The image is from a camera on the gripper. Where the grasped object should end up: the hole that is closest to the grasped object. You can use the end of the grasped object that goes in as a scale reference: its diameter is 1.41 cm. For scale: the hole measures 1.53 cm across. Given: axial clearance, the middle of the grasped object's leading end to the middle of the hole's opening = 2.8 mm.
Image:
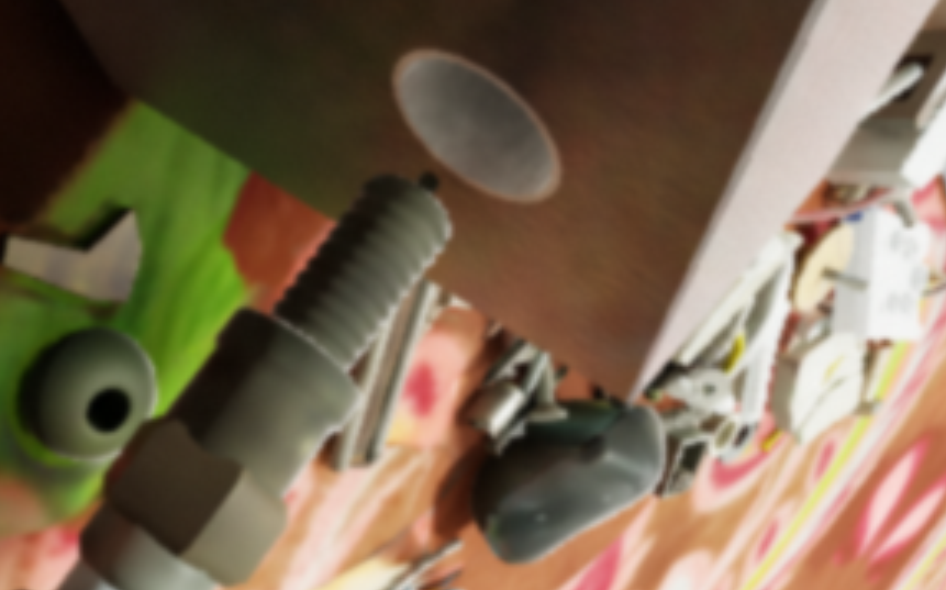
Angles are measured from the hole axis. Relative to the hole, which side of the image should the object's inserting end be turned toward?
Right
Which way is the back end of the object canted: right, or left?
It's canted right.
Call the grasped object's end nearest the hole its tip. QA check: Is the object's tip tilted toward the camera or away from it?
The tip is tilted 3° away from the camera.
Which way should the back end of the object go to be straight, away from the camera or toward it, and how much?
Away from the camera, 3 degrees.
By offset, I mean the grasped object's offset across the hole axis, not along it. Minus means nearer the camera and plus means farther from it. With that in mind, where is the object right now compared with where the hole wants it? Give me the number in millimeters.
+5 mm
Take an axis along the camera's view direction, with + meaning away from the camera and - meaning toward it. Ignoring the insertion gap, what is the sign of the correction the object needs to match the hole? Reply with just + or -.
-
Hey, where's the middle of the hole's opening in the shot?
[473, 131]
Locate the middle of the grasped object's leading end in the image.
[432, 177]
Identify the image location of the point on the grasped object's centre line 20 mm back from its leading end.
[302, 354]
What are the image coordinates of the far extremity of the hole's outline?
[446, 162]
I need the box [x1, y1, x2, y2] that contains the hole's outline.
[399, 58, 552, 196]
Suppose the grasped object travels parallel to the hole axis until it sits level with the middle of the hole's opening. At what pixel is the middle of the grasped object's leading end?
[452, 152]
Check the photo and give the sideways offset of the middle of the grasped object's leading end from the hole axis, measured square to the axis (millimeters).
5
